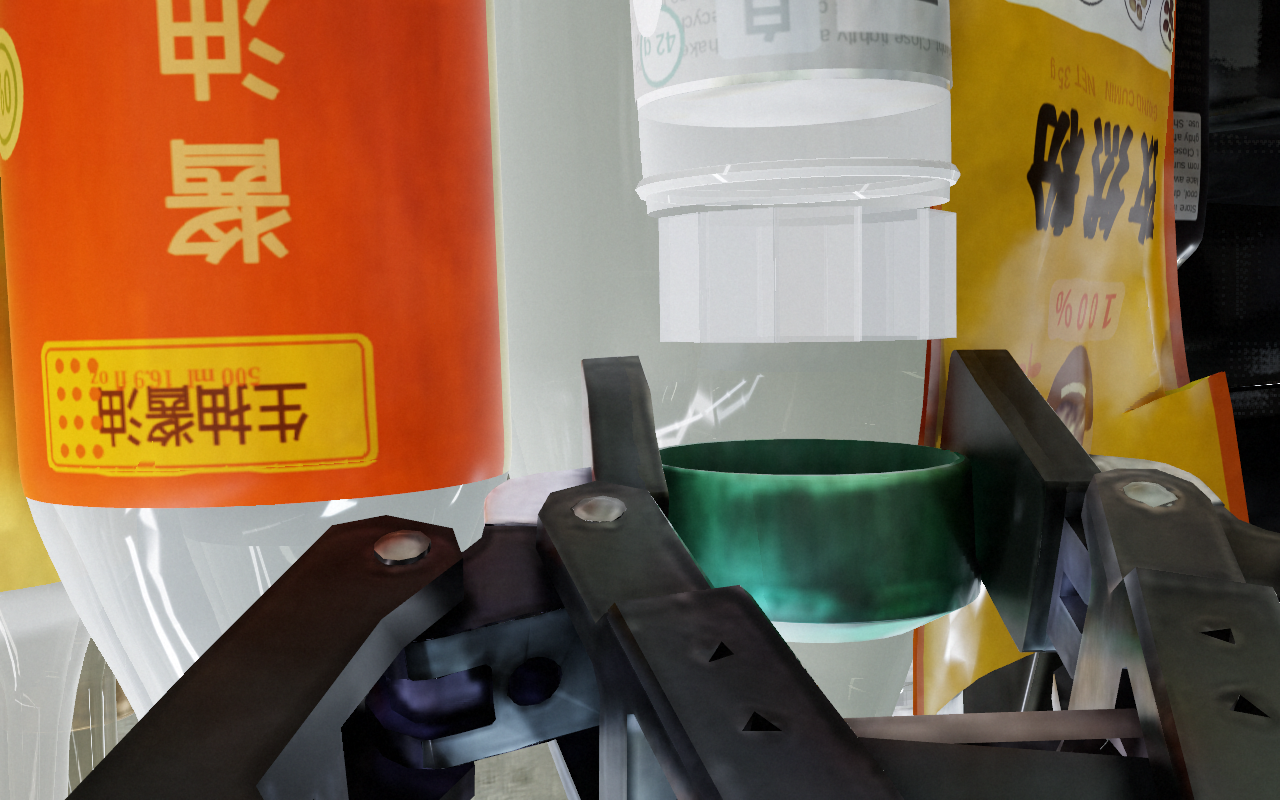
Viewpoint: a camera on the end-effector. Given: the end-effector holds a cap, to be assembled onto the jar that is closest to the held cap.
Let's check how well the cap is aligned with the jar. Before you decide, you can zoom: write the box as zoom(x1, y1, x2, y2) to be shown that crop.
zoom(560, 190, 1070, 700)
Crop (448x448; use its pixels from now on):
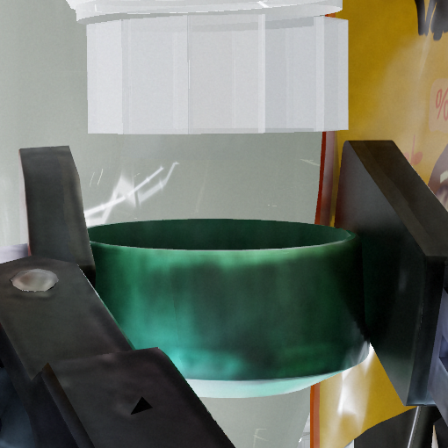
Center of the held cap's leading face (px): (211, 232)
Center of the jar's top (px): (213, 131)
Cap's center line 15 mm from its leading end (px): (212, 339)
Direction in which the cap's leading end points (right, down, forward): [-0.01, -1.00, -0.07]
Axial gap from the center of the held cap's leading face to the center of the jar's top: 14 mm
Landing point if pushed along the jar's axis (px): (210, 132)
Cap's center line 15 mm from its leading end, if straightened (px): (213, 339)
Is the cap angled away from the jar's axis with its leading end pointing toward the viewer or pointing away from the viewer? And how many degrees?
0°
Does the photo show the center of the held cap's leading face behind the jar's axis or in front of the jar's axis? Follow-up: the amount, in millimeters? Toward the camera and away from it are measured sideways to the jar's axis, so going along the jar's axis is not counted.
Unclear from this view: probably between 13 mm in front and 12 mm behind. I'd look again from closer, or from another side.
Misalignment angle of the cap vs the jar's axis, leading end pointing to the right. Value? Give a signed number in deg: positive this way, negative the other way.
+1
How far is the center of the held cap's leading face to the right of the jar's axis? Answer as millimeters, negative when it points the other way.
0
